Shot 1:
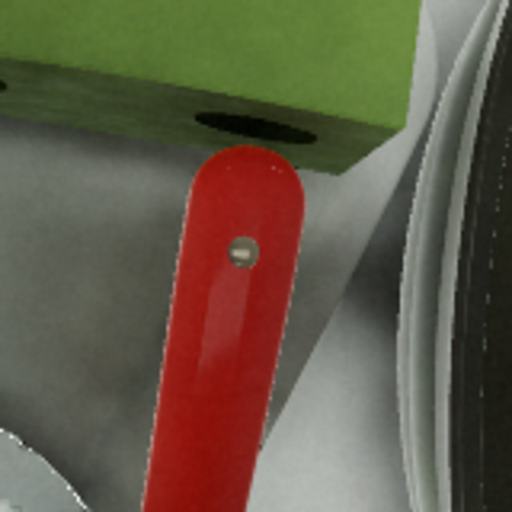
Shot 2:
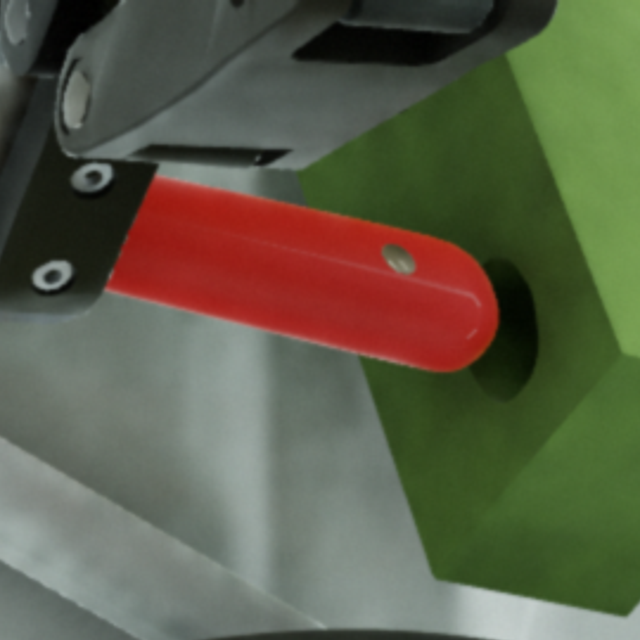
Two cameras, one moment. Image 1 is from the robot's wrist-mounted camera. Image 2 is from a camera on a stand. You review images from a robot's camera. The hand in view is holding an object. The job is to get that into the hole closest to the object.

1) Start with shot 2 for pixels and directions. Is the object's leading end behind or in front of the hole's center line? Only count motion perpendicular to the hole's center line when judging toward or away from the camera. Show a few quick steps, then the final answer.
Shot 2: leading end at x=486, y=316, hole at x=499, y=329
Shot 1: leading end at x=256, y=147, hole at x=256, y=128
Let g be the gap along the axis, d the offset away from shot 2's camera, and s the offset downward in shot 2
s ≈ -1.1 mm
In shot 2 it looks 1.8 mm out along the axis: 0.82 g + 0.57 d = 1.8
In shot 1 it looks 0.6 mm across the axis (right is positive): -0.81 d + 0.58 s = 0.6
Solving: g = 3.3 mm, d = -1.5 mm
Final answer: In front
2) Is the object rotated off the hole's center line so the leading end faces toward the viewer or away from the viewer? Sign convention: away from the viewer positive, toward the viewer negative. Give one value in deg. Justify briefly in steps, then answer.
If it were straight, the object would be seen about 55° from end-on
It's seen about 55° from end-on
Its back end leans 55 - 55 = 0°
Final answer: 0
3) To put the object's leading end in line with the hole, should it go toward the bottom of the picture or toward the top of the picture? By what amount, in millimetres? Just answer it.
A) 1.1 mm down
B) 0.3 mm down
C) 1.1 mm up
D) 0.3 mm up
A
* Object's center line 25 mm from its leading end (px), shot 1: x=228, y=311
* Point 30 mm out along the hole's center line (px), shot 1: x=222, y=322
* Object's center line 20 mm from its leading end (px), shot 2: x=348, y=283
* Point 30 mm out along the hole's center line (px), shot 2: x=291, y=279
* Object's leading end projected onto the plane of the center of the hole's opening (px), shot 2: x=509, y=322
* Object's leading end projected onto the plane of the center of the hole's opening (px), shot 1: x=260, y=126
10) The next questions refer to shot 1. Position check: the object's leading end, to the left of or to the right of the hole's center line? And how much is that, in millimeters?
Right, 0.6 mm
